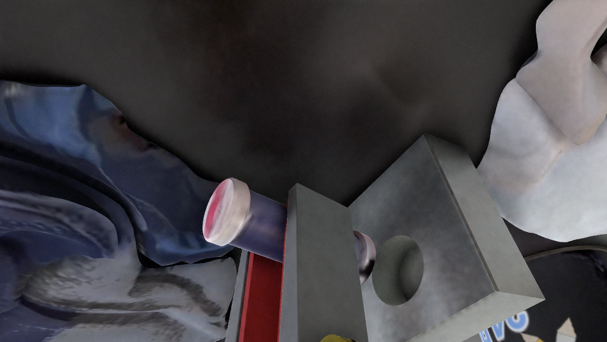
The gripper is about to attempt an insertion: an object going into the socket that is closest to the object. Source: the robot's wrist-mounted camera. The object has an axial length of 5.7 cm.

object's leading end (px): [355, 262]
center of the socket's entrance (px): [396, 269]
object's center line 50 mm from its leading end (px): [237, 227]
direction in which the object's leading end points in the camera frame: [0.81, 0.32, 0.49]
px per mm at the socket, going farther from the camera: 1.9
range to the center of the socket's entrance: 16.8 cm
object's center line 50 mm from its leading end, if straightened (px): [232, 240]
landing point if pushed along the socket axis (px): [381, 266]
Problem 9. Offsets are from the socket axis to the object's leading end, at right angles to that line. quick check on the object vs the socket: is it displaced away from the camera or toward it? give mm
away from the camera, 8.4 mm
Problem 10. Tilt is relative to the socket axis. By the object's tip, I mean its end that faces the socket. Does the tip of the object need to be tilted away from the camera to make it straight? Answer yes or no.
no
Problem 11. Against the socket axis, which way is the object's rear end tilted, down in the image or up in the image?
up
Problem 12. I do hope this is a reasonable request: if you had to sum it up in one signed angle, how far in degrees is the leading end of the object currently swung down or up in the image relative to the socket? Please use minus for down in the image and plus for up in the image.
-5°
